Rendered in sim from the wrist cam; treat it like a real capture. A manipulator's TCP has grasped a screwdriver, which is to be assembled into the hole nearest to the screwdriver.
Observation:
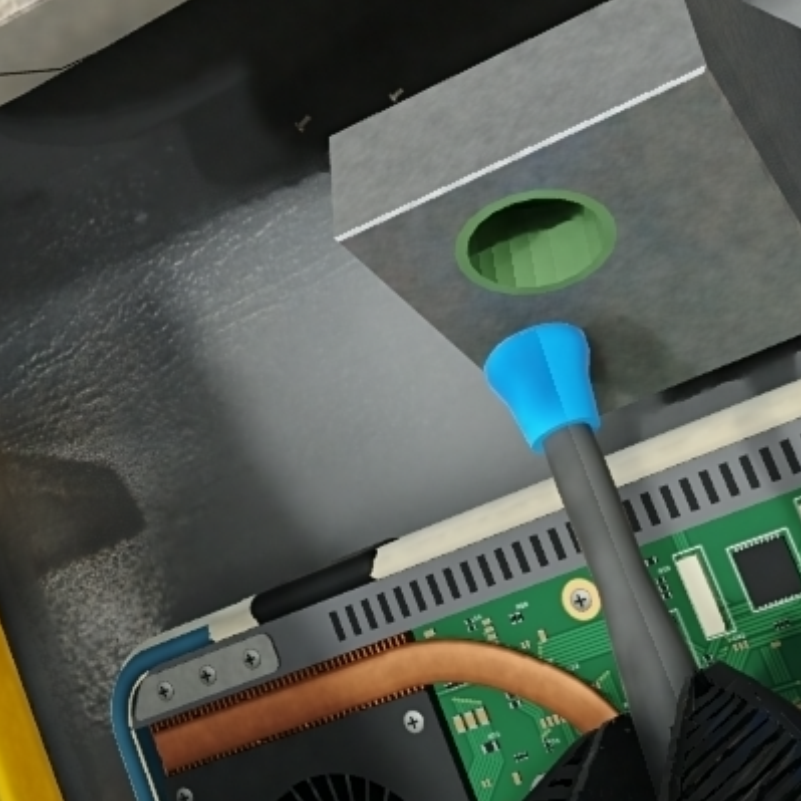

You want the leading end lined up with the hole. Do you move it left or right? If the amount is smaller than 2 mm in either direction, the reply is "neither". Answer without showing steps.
right
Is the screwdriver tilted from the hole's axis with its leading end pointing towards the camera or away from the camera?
towards
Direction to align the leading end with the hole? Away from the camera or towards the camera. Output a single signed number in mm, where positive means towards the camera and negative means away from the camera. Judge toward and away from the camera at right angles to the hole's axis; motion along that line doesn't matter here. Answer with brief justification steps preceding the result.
Leading end at (532, 347), hole at (536, 244)
Gap along the axis ≈ 8.3 mm
Pushed straight in, it lands at (523, 298)
Its miss has a component of 50.9 px away from the camera
Scale that way ≈ 4.46 px/mm
Offset = 50.9 / 4.46 = 11.4 mm
=> +11.4
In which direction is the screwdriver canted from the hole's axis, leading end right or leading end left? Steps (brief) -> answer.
Leading end at (532, 347)
30 mm back along its center line: (611, 553)
If it were straight, that would be at (566, 550)
The difference has a component of 44.7 px right
At about 8.17 px/mm, that's 44.7 / 8.17 = 5.5 mm
Its rear end leans asin(5.5 / 30) = 11° that way, so its leading end points left
=> left
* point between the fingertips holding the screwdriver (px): (680, 712)
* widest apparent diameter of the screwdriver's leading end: 105 px
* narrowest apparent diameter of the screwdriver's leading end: 43 px
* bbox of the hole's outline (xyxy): [467, 198, 604, 287]
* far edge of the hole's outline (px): (543, 285)
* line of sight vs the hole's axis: 51 degrees
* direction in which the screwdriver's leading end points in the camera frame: [-0.36, -0.80, 0.49]
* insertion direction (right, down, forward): [-0.17, -0.74, 0.65]
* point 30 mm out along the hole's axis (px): (572, 438)
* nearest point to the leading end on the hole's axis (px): (545, 293)
